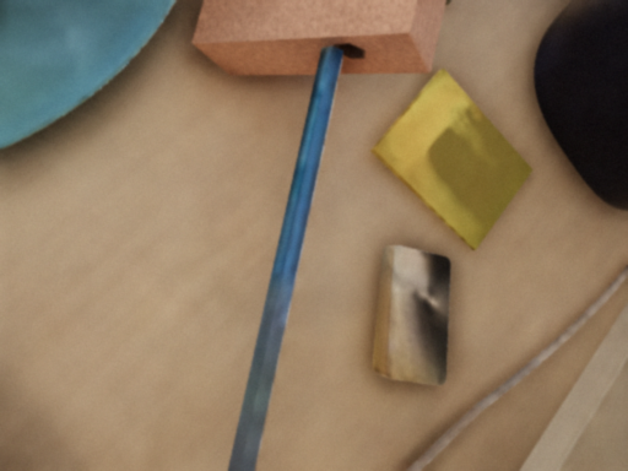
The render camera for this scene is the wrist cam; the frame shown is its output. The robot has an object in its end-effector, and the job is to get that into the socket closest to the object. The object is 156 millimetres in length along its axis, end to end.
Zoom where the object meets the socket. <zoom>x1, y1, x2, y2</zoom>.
<zoom>280, 20, 410, 150</zoom>
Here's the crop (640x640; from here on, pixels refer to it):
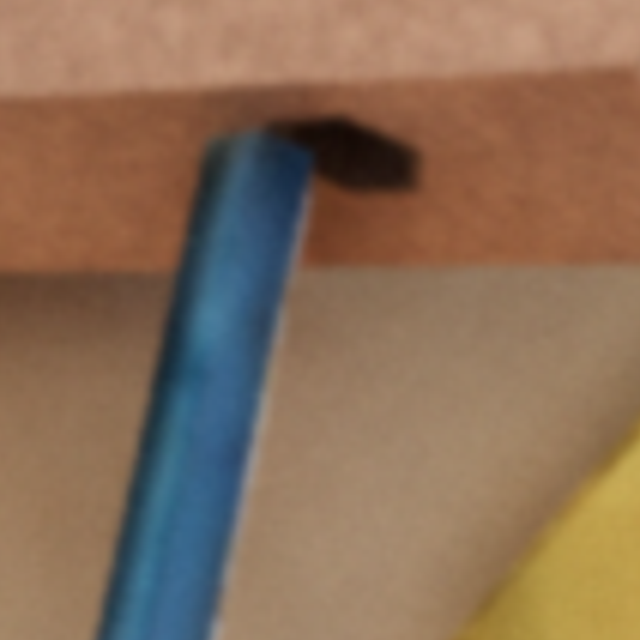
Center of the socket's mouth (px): (349, 155)
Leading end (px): (265, 155)
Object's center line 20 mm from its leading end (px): (203, 440)
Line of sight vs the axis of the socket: 62°
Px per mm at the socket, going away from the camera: 7.8
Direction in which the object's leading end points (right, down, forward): [0.20, -0.96, 0.20]
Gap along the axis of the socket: 0.4 mm
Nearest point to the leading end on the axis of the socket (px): (347, 161)
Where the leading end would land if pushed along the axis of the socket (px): (266, 149)
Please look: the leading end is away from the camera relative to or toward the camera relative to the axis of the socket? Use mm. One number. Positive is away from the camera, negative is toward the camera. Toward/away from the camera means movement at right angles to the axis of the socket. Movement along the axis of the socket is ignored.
+1.9
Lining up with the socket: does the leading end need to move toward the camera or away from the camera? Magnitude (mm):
Toward, 1.9 mm
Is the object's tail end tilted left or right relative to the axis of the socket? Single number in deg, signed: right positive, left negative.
+1
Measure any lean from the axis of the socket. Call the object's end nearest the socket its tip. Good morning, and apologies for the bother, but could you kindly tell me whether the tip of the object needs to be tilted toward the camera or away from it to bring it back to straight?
Toward
